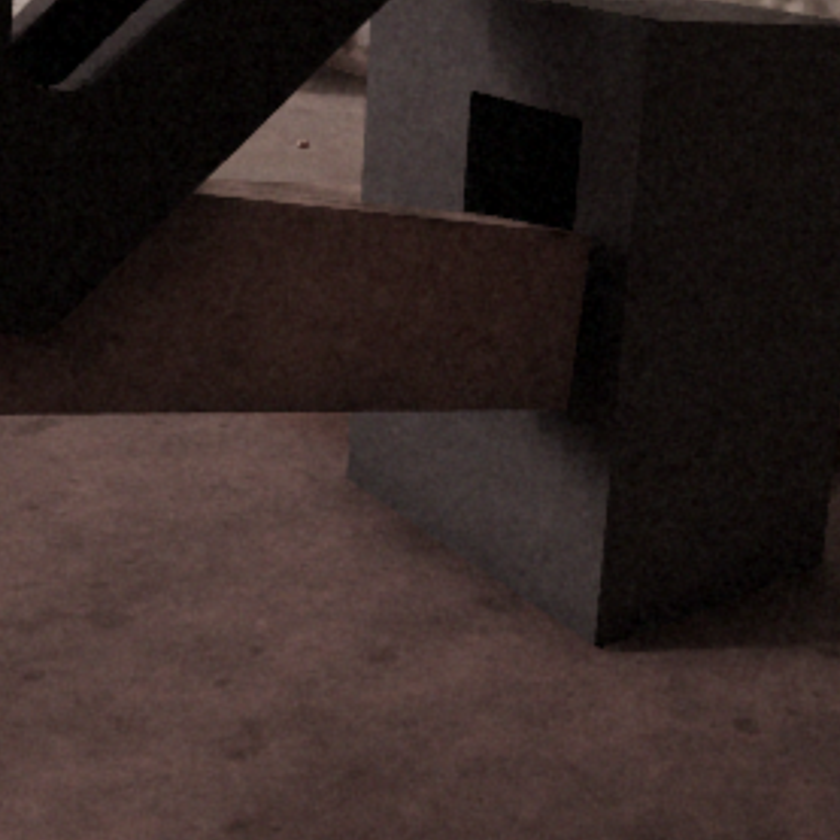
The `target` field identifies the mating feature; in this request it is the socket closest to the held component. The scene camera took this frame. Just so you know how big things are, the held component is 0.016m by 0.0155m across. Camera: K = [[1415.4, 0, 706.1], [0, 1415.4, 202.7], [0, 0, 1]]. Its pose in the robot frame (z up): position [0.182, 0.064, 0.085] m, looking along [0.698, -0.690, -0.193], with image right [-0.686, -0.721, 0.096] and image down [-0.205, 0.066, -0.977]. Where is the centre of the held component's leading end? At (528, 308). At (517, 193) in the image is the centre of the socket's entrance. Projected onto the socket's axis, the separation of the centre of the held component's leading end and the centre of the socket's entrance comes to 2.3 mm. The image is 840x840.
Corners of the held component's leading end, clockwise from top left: (489, 215), (596, 235), (571, 411), (466, 376)
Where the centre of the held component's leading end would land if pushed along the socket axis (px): (548, 306)
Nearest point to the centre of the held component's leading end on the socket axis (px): (497, 194)
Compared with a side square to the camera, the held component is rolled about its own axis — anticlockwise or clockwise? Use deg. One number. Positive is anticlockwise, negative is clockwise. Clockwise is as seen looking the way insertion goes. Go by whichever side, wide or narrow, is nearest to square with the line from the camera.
-7
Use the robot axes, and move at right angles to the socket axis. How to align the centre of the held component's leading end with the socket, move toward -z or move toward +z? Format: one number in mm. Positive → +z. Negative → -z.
9
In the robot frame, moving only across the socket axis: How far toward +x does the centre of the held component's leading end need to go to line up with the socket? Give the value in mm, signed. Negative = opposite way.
6
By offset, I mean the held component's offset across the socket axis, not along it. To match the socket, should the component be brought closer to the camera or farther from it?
Farther
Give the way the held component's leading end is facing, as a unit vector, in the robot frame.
[-0.02, -0.99, -0.16]
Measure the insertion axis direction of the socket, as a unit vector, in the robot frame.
[0.00, -1.00, 0.00]
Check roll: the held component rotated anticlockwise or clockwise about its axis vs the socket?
Anticlockwise
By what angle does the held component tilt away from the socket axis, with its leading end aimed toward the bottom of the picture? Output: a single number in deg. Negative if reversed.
9
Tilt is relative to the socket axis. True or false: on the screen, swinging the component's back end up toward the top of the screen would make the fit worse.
True
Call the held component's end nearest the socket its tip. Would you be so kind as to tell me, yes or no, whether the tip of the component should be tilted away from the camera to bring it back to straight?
No
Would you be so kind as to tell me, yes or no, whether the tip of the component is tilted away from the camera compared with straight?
Yes
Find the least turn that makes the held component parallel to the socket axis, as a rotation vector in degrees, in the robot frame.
[-9, 0, 1]
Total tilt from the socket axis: 9 degrees
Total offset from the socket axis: 11 mm
